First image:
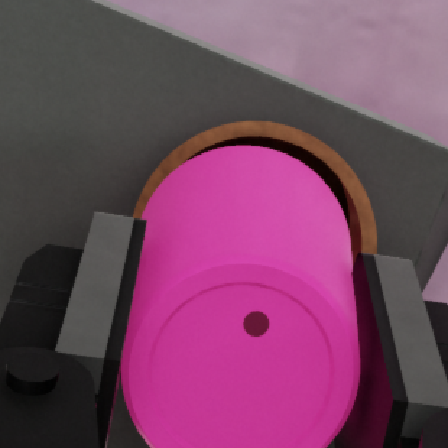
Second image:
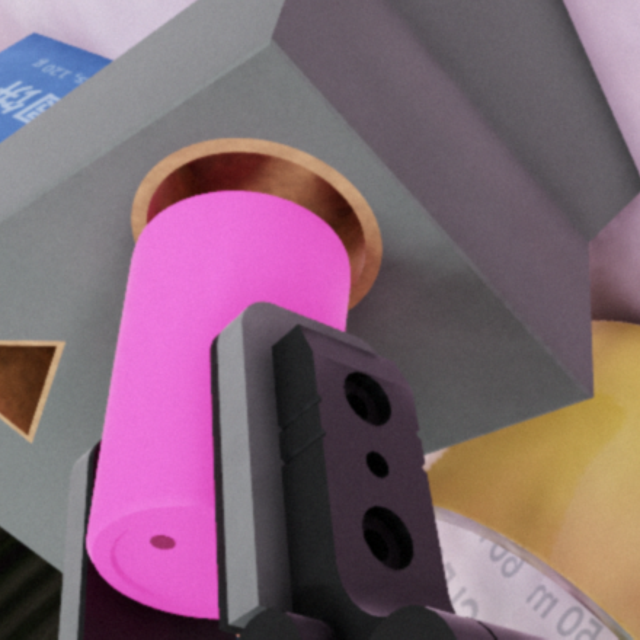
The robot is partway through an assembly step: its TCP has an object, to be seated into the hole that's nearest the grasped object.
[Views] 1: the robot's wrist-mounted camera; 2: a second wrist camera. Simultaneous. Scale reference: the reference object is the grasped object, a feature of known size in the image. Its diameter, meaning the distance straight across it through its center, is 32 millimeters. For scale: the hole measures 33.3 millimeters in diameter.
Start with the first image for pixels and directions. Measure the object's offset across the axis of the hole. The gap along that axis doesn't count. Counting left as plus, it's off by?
2 mm
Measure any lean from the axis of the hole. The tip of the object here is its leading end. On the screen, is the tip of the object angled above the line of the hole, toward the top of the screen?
Yes
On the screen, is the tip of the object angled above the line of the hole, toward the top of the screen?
Yes
